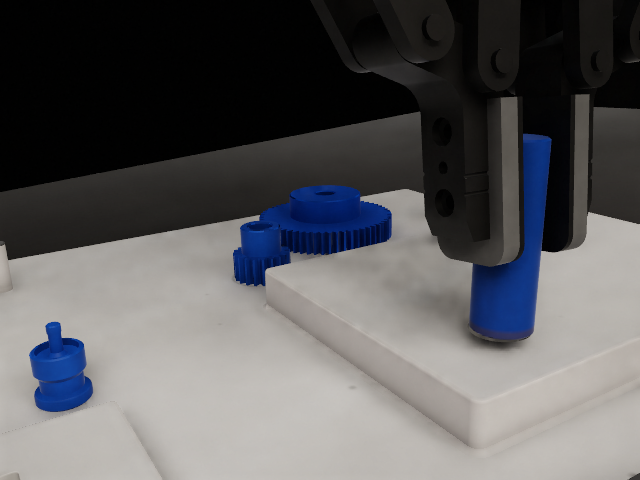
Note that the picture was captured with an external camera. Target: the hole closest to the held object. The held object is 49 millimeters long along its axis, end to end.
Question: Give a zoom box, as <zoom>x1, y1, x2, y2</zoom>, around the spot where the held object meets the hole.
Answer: <zoom>410, 250, 570, 410</zoom>
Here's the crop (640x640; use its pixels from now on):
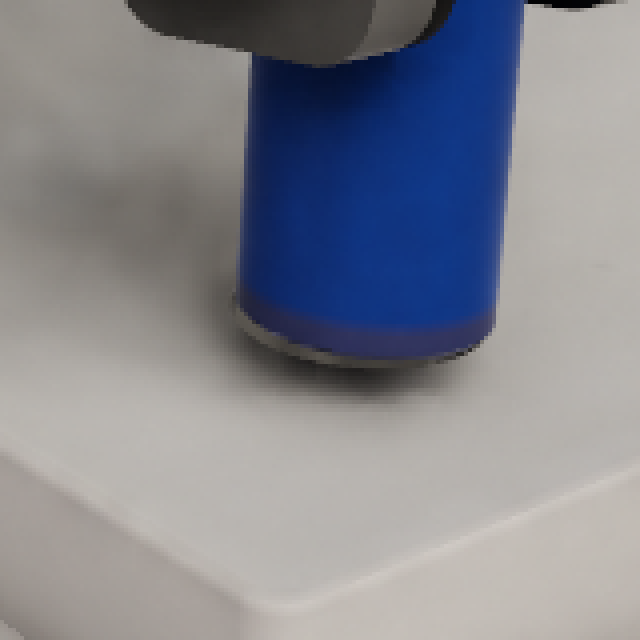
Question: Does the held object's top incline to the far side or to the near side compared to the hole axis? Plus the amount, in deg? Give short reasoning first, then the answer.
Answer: If it were straight, the held object would be seen about 65° from end-on
It's seen about 68° from end-on
Its top leans 68 - 65 = 3° to the far side, so its lower end points to the near side
Answer: Far side, 3 deg
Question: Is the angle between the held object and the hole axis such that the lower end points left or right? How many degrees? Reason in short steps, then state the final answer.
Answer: Lower end at (363, 312)
10 mm back along its center line: (375, 165)
If it were straight, that would be at (371, 167)
The difference has a component of 3.1 px right
At about 16.45 px/mm, that's 3.1 / 16.45 = 0.2 mm
Its top leans asin(0.2 / 10) = 1° that way, so its lower end points left
Answer: Left, 1 deg
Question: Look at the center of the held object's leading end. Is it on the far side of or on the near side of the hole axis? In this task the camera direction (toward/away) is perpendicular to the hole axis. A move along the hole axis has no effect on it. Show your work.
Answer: Lower end at (363, 312), hole at (358, 311)
Gap along the axis ≈ 4.1 mm
Pushed straight in, it lands at (360, 370)
Its miss has a component of 58.8 px to the near side
Scale that way ≈ 6.47 px/mm
Offset = 58.8 / 6.47 = 9.1 mm
Answer: Near side
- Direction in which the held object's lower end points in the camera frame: [0.00, 0.97, 0.26]
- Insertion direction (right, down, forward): [0.03, 0.95, 0.30]
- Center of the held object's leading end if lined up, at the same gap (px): (361, 255)
